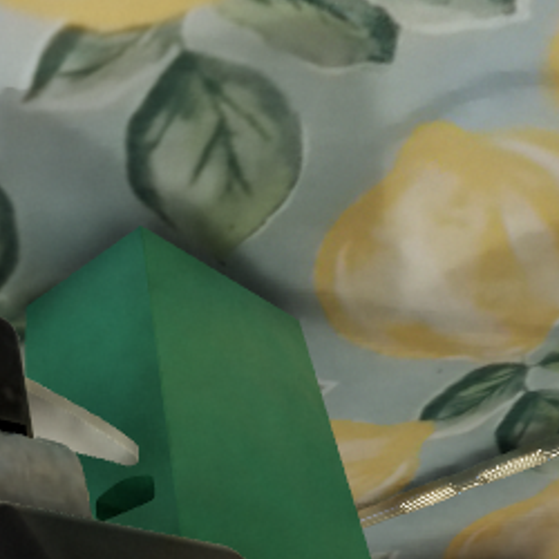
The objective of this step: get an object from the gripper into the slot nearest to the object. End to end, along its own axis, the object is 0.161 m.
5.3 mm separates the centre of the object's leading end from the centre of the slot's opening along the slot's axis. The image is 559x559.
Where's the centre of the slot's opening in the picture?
[123, 495]

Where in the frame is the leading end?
[135, 456]

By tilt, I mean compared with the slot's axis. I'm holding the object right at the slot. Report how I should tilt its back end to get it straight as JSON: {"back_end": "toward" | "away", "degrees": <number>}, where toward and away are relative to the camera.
{"back_end": "toward", "degrees": 13}

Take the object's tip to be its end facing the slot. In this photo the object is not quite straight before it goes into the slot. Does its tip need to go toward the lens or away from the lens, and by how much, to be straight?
Away from the lens, 13°

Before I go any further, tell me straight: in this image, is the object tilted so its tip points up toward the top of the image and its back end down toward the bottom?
No

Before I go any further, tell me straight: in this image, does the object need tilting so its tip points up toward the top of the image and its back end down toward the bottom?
Yes

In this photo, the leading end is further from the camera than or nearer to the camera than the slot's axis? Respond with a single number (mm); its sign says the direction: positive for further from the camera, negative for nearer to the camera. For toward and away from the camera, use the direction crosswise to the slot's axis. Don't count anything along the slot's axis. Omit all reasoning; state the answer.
-5.9

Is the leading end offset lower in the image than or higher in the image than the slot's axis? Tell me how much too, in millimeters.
higher, 6.6 mm

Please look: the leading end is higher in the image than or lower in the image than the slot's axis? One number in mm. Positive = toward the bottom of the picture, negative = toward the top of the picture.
-6.6
